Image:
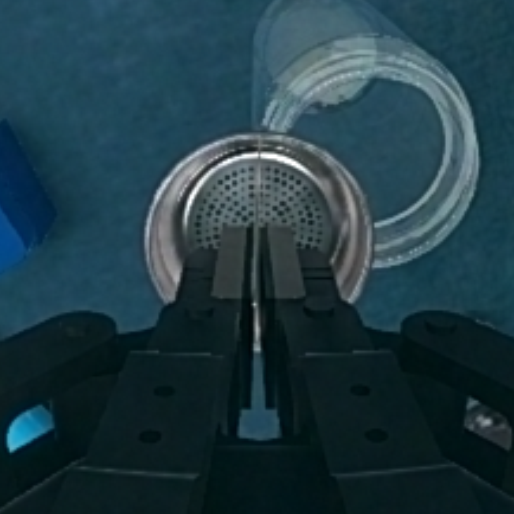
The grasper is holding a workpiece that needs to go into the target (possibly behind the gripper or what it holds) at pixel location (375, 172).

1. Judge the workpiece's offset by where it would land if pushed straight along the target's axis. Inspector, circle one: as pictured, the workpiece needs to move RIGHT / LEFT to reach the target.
Right
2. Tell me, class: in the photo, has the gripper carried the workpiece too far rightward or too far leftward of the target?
It has carried it too far leftward.
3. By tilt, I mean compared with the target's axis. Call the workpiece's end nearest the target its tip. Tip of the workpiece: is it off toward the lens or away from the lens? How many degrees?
Away from the lens, 8°
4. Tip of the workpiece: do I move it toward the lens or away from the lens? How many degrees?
Toward the lens, 8°
